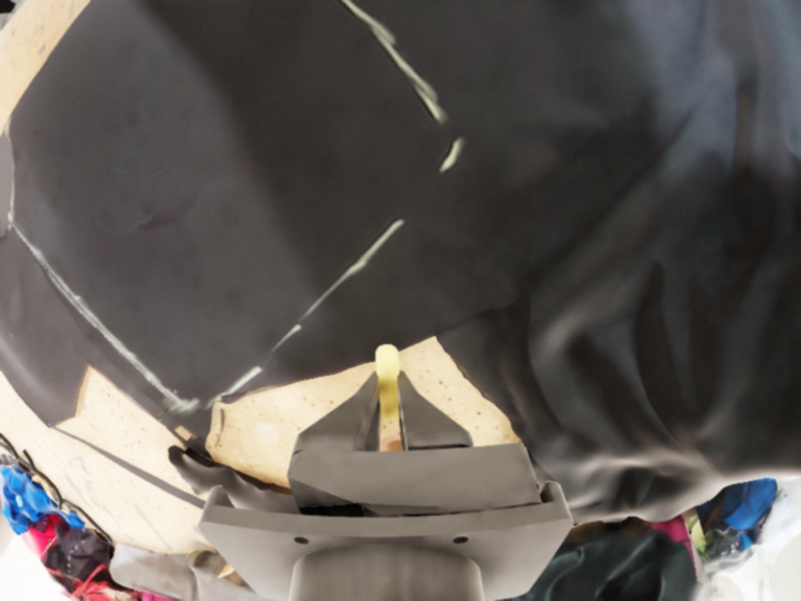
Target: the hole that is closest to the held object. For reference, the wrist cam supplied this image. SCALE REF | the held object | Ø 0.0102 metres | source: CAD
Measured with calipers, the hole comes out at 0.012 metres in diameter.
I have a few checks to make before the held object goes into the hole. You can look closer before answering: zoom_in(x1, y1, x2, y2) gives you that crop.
zoom_in(310, 340, 470, 500)
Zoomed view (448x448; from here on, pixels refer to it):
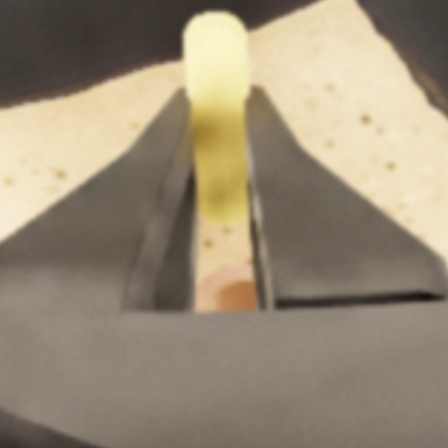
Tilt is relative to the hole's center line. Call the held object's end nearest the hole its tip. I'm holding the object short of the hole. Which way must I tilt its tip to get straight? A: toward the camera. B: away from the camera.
B
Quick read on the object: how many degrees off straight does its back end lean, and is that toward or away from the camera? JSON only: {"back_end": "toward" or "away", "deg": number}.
{"back_end": "away", "deg": 9.4}
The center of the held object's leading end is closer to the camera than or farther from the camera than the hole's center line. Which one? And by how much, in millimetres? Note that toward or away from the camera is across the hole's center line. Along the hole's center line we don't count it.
Closer, 2 mm
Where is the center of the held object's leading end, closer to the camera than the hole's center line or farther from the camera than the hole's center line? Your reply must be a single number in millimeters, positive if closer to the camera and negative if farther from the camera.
+2
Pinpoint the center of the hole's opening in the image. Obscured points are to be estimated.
(244, 303)
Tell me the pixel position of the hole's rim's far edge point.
(242, 280)
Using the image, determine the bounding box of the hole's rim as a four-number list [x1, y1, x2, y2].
[213, 280, 275, 326]
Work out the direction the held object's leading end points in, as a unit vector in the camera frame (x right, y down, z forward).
[0.04, 0.96, 0.27]
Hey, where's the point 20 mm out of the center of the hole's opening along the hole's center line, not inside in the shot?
(240, 230)
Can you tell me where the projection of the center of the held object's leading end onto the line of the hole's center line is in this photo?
(238, 212)
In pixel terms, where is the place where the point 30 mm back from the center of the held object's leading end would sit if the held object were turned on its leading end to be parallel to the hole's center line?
(216, 83)
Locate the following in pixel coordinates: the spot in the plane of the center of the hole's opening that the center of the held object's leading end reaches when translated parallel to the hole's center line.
(232, 309)
